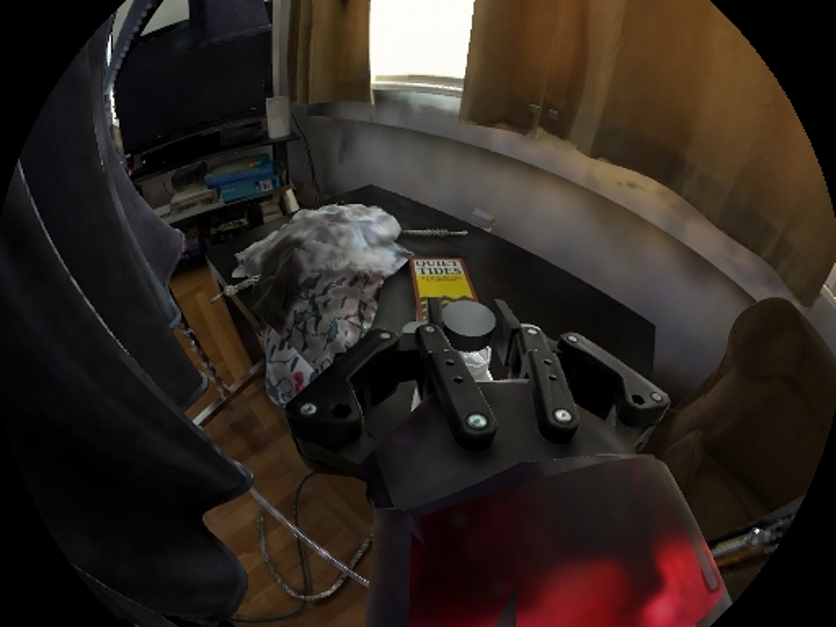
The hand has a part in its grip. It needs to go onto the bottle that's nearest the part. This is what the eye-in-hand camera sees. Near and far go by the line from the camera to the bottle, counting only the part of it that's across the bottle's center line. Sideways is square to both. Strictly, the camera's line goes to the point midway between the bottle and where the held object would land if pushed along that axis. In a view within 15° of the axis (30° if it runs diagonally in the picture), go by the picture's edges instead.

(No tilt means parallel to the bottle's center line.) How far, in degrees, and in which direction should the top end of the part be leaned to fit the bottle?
5° to the right

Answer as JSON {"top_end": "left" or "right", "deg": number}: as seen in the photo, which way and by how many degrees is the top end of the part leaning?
{"top_end": "left", "deg": 5}
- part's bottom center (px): (465,333)
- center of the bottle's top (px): (472,351)
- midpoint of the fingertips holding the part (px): (465,313)
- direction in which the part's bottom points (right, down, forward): [-0.03, 0.77, 0.64]
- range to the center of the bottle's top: 17.9 cm
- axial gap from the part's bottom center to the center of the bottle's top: 13.9 mm
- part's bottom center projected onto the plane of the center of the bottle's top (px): (460,348)
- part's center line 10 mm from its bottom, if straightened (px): (469,321)
